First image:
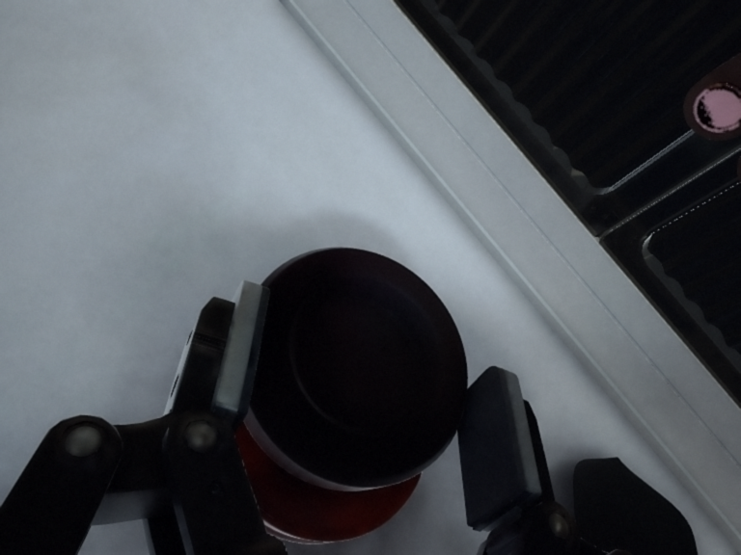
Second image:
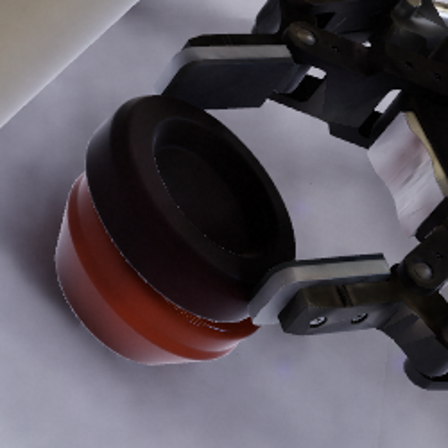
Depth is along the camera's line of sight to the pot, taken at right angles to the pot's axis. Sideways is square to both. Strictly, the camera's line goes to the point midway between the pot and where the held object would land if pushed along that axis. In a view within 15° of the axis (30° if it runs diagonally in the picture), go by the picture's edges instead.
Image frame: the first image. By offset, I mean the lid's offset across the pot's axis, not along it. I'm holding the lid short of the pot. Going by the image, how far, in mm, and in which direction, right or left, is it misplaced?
1 mm, right
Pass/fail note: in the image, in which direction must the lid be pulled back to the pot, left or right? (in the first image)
Left
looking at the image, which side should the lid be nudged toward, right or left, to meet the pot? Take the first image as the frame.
left
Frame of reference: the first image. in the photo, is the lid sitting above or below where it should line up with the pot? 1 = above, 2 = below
1
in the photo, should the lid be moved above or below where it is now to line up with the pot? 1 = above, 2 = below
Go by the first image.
2
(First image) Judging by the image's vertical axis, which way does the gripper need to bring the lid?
Down
